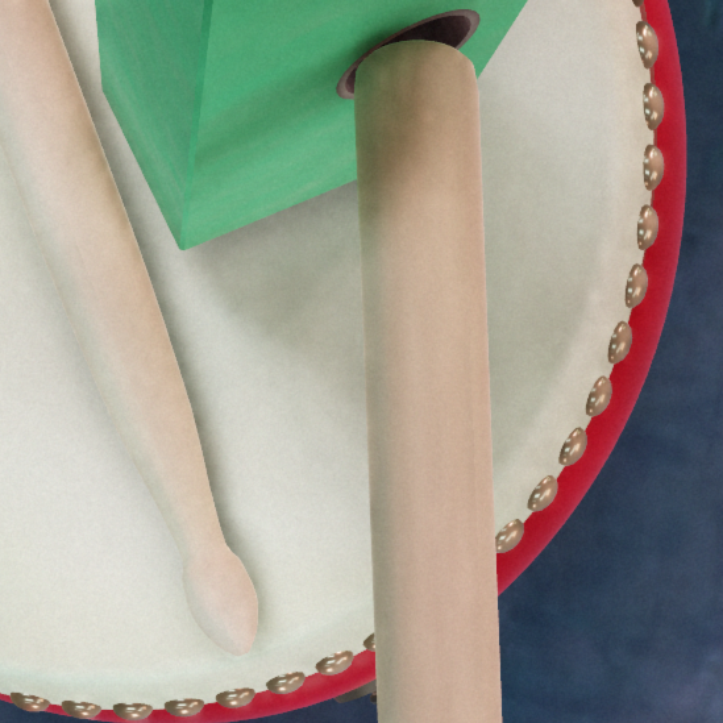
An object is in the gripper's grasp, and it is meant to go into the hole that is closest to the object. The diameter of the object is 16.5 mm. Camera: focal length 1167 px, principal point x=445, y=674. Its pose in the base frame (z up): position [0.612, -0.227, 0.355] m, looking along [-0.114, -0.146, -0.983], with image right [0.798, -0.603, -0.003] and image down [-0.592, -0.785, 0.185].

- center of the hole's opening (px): x=407, y=56
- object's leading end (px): x=414, y=60
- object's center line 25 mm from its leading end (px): x=422, y=249
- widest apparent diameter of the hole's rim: 141 px
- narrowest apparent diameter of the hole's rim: 43 px
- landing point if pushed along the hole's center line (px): x=405, y=38
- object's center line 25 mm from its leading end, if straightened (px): x=493, y=239

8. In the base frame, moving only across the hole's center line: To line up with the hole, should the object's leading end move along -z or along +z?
-z

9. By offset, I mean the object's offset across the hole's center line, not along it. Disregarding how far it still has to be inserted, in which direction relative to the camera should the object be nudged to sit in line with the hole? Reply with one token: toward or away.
away

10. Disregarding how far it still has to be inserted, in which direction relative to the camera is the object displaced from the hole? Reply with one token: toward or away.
toward

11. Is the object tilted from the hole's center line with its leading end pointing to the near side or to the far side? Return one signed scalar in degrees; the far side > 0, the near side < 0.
13

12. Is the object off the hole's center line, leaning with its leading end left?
no

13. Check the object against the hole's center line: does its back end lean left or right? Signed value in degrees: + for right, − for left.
-21

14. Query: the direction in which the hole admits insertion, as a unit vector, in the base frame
[0.21, 0.98, 0.00]

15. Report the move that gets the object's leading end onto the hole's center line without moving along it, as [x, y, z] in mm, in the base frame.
[0.1, 0.0, -7.1]
